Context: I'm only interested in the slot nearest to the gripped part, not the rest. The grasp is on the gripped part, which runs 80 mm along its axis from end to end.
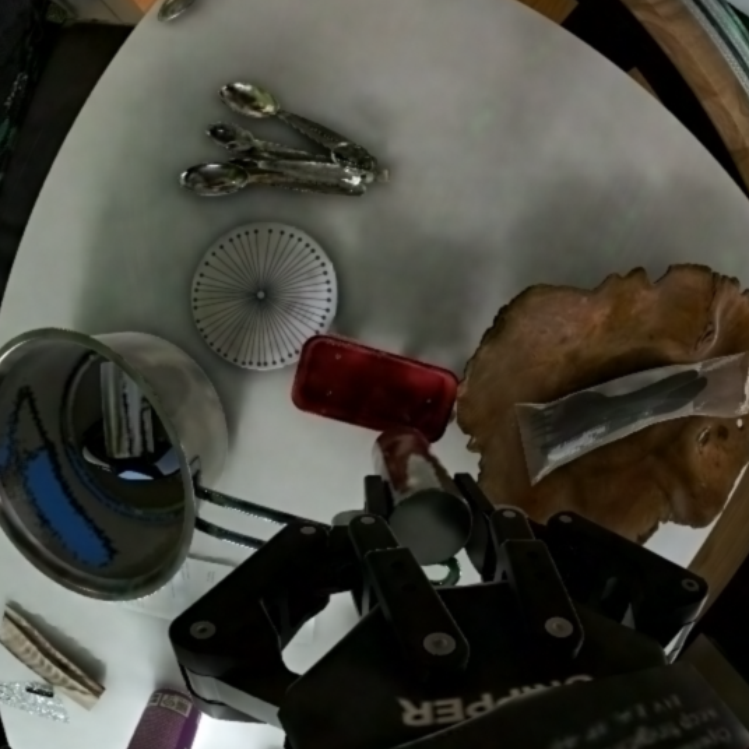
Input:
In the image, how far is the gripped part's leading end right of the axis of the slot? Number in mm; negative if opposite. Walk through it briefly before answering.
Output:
Leading end at (401, 454), slot at (376, 391)
Gap along the axis ≈ 36.9 mm
Pushed straight in, it lands at (394, 434)
Its miss has a component of 18.9 px right
Scale that way ≈ 1.64 px/mm
Offset = 18.9 / 1.64 = 11.5 mm
Answer: 11.5
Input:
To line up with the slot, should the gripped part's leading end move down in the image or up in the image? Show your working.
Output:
Leading end at (401, 454), slot at (376, 391)
Gap along the axis ≈ 36.9 mm
Pushed straight in, it lands at (394, 434)
Its miss has a component of 43.5 px down in the image
Scale that way ≈ 1.6 px/mm
Offset = 43.5 / 1.6 = 27.2 mm
Answer: Up
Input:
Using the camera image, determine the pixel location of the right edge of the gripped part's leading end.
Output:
(430, 454)
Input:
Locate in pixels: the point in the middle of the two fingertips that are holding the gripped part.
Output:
(416, 494)
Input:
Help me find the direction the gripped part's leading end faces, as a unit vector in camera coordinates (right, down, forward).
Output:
[-0.01, -0.24, 0.97]
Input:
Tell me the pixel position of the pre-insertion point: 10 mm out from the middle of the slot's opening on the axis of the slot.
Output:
(377, 394)
